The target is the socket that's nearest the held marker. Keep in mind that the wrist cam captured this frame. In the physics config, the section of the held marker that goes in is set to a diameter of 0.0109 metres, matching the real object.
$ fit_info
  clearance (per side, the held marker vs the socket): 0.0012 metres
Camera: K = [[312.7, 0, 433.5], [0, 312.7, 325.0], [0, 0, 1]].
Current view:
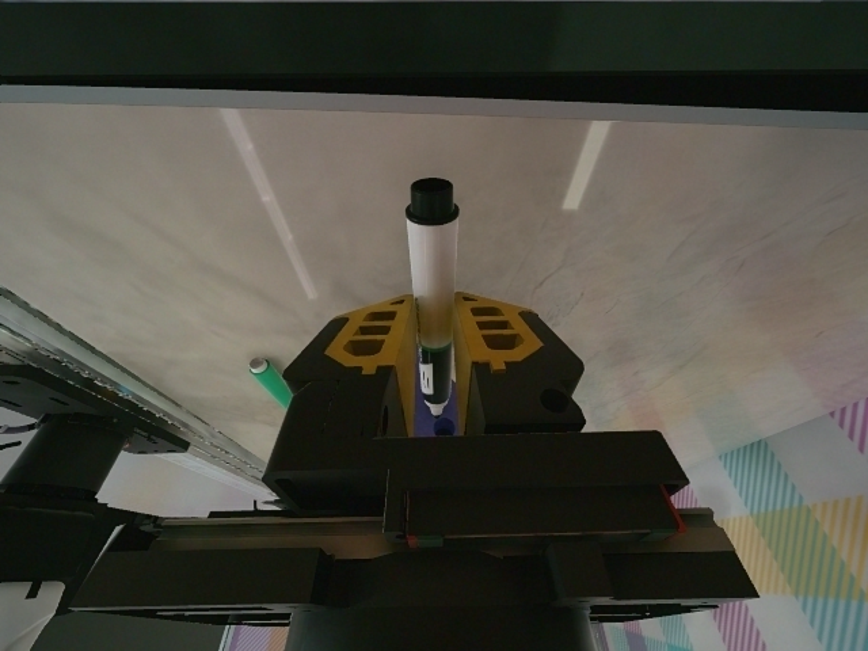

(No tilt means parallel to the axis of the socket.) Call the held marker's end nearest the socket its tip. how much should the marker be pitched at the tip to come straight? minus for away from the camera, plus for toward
-8°
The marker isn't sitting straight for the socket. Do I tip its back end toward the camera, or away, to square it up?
Toward
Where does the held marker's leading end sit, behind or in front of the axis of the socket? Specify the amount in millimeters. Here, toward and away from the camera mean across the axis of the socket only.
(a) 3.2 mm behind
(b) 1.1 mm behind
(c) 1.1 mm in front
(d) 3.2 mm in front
a
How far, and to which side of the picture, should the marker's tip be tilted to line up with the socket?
2° to the left
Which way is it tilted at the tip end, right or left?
right
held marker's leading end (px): [436, 417]
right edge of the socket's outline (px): [455, 428]
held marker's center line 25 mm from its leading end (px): [436, 393]
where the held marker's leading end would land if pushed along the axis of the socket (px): [436, 422]
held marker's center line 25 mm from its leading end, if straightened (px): [437, 399]
